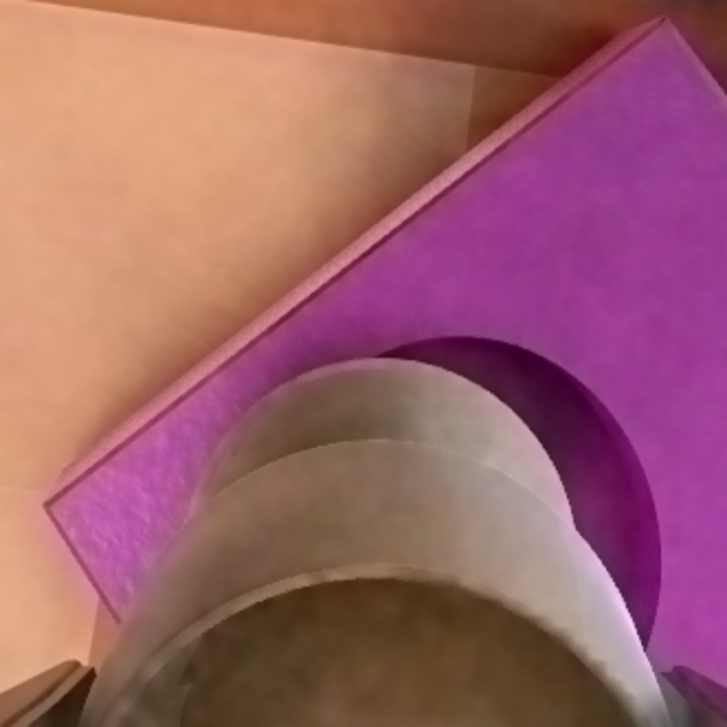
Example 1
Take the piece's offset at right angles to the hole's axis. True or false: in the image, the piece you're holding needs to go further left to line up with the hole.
False
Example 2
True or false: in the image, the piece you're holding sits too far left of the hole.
True
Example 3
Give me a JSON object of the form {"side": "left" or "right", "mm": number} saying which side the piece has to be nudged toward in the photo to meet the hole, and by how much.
{"side": "right", "mm": 10.3}
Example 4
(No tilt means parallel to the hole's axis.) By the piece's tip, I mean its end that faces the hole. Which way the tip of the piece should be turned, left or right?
It should be turned to the left.
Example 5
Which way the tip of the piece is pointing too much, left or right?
It points too much to the right.
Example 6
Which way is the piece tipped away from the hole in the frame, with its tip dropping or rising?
rising
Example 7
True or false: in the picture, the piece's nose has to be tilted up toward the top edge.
False
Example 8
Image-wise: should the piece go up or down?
Down
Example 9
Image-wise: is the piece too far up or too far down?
Too far up
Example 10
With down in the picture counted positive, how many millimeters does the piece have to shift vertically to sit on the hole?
3.1 mm
